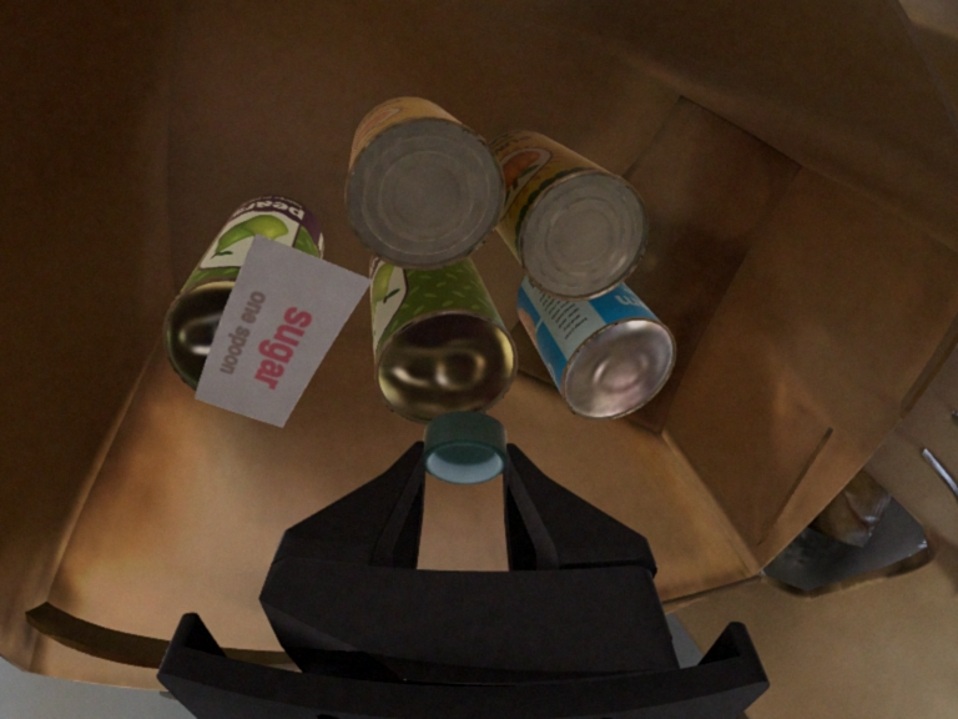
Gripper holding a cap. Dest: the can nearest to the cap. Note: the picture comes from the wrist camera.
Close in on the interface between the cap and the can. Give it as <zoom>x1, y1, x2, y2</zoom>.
<zoom>350, 260, 590, 500</zoom>
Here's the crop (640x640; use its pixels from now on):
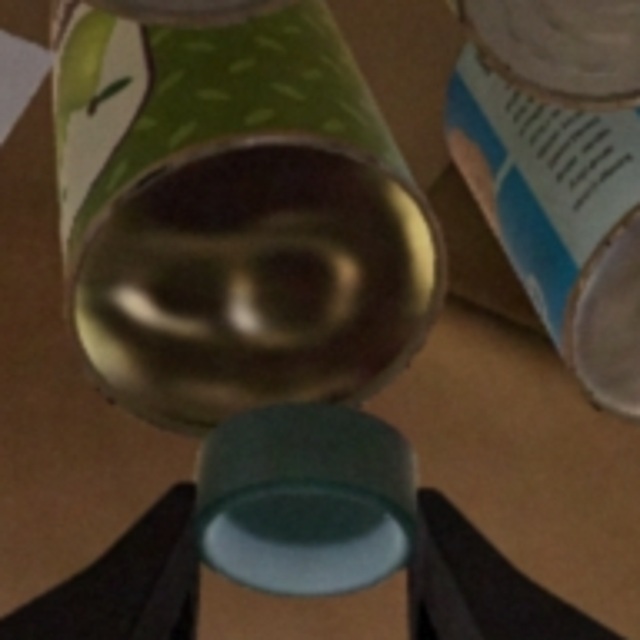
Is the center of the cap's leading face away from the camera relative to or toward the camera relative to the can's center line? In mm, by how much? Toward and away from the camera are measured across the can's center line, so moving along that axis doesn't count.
away, 0.4 mm
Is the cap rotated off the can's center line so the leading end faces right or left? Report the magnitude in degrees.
right, 14°
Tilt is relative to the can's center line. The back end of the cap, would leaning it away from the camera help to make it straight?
No
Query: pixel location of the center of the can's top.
x=258, y=297
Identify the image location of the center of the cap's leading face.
x=306, y=468
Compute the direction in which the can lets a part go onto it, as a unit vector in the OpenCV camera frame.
[-0.22, -0.59, 0.78]
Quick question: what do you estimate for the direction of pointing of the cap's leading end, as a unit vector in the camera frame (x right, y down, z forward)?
[0.00, -0.72, 0.69]
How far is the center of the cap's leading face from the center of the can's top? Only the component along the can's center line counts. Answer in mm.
35.3 mm
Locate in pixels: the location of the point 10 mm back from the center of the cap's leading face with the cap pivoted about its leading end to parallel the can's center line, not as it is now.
x=323, y=526
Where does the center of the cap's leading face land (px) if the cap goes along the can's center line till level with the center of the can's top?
x=260, y=298
